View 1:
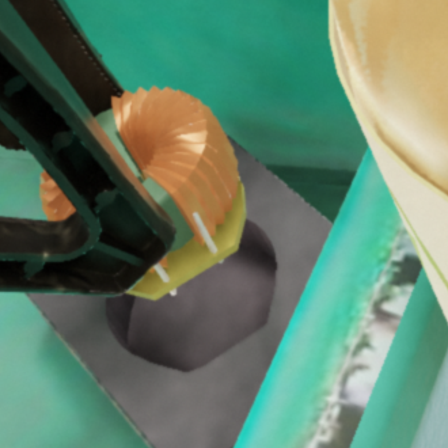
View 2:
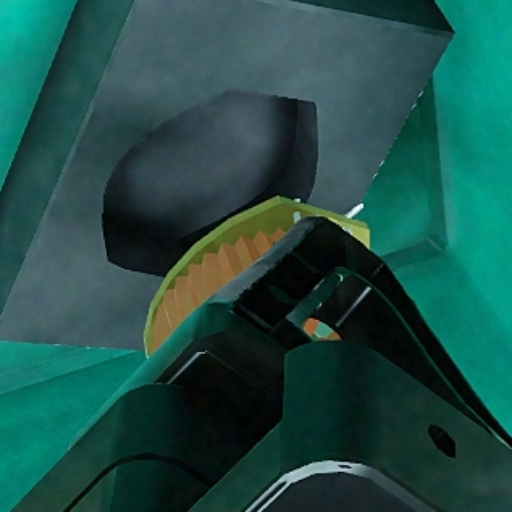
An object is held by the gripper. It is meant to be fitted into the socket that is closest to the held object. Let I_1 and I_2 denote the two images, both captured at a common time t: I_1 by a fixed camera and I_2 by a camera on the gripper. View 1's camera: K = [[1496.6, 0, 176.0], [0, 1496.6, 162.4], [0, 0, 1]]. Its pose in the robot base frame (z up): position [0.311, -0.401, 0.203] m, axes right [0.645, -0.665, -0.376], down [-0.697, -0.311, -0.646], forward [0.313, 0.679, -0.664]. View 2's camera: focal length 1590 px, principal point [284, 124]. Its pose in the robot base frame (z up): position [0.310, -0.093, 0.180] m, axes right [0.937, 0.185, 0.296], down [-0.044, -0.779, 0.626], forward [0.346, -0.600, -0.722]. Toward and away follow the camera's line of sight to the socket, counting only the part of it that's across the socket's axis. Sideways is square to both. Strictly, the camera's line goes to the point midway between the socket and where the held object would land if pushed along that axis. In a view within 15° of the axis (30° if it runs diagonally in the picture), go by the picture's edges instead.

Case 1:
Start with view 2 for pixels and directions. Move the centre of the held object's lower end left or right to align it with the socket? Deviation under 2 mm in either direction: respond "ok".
ok
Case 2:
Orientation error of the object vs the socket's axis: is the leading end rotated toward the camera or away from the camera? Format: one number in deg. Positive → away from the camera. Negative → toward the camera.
0
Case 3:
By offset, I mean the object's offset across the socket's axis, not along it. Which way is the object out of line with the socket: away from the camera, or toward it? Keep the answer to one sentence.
It is out of line away from the camera.
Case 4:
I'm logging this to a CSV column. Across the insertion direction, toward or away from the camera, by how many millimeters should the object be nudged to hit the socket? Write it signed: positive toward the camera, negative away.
2.2
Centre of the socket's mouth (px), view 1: [189, 284]
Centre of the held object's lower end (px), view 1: [159, 213]
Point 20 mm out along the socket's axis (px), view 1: [143, 210]
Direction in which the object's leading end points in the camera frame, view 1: [0.38, 0.64, 0.66]
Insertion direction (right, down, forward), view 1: [0.38, 0.65, 0.66]
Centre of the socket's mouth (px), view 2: [211, 190]
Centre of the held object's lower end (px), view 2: [255, 291]
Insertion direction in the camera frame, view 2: [-0.30, -0.63, 0.72]
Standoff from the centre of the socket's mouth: 18.5 mm
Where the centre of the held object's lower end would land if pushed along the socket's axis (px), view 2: [218, 199]
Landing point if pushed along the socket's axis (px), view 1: [201, 282]
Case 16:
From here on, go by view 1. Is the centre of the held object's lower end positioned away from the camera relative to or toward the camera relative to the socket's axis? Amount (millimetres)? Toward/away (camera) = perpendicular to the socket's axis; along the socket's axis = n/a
1.1 mm toward
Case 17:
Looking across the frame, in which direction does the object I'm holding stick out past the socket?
To the right.
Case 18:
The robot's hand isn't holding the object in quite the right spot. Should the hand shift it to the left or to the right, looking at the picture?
It should shift it to the left.
